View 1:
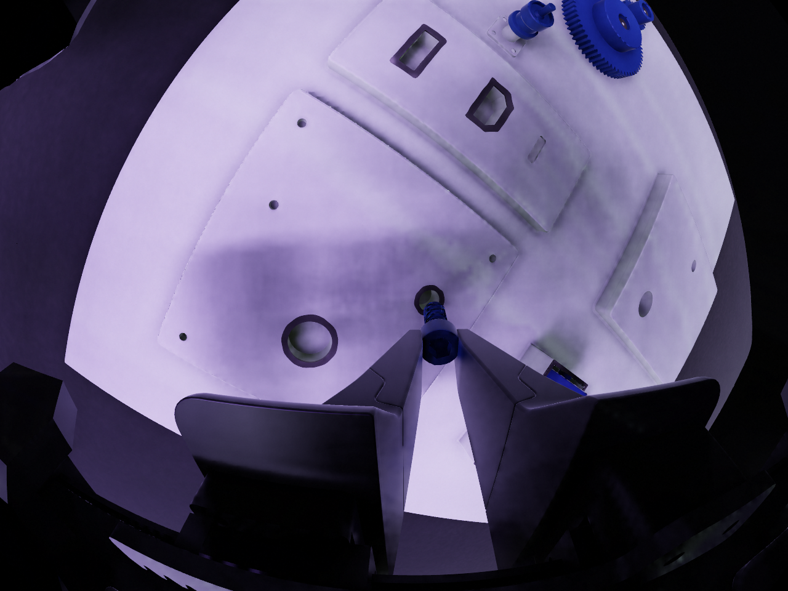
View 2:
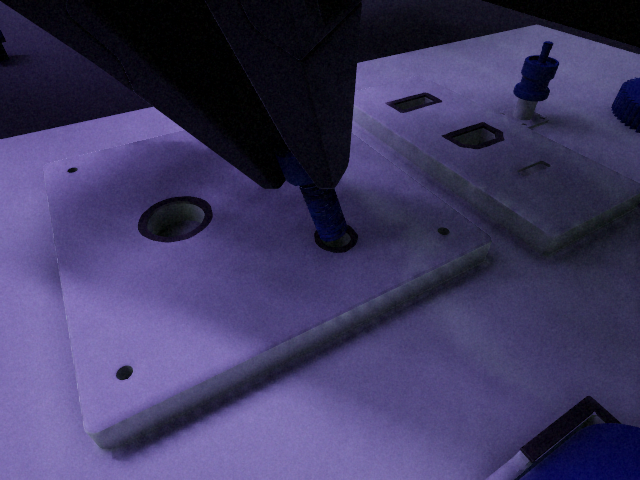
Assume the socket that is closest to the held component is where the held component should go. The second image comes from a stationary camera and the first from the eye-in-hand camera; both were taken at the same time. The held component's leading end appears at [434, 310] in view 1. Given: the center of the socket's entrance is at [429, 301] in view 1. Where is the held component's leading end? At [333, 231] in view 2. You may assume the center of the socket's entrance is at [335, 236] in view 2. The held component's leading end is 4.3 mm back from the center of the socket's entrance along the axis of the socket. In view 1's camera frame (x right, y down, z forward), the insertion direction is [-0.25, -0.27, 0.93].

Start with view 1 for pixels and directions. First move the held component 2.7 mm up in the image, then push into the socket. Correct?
Not yet. Swing the held component's back end 17° right and 5° up in the image, pivoting on its leading end. Then make that move, and push it straight in.
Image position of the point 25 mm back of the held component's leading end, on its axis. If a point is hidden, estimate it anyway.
[439, 343]
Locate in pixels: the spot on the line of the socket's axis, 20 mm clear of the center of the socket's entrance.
[450, 317]
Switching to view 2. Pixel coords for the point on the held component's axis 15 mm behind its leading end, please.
[317, 187]
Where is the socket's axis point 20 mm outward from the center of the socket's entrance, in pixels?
[338, 178]
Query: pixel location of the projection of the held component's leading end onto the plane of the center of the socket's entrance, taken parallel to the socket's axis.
[332, 243]
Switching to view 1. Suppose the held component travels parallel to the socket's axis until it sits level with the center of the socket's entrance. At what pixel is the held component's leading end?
[430, 307]
